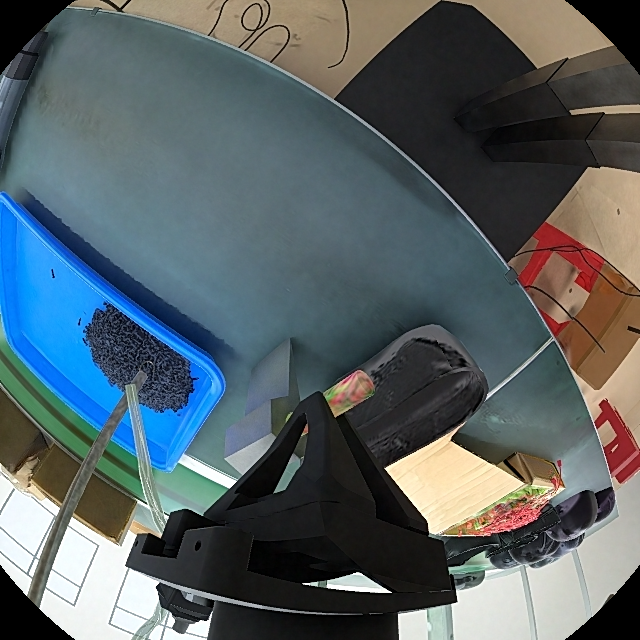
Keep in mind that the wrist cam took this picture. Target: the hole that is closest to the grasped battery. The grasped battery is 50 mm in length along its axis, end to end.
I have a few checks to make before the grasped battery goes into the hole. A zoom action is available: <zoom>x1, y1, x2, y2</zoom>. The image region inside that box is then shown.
<zoom>250, 370, 370, 490</zoom>
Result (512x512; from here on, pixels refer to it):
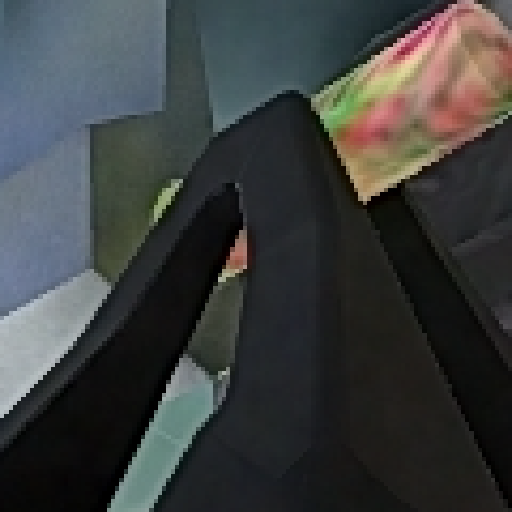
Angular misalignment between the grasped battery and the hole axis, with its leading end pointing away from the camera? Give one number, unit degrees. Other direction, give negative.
-3
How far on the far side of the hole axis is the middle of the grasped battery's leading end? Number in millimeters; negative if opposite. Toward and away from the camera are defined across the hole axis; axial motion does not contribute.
-4
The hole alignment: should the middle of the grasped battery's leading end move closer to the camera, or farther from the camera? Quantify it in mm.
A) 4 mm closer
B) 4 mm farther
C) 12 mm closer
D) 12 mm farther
B
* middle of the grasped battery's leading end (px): [188, 239]
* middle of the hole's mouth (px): [199, 233]
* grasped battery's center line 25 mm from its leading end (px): [332, 153]
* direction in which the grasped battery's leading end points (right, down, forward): [-0.73, 0.59, 0.35]
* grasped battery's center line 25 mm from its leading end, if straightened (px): [328, 156]
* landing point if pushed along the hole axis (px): [180, 243]
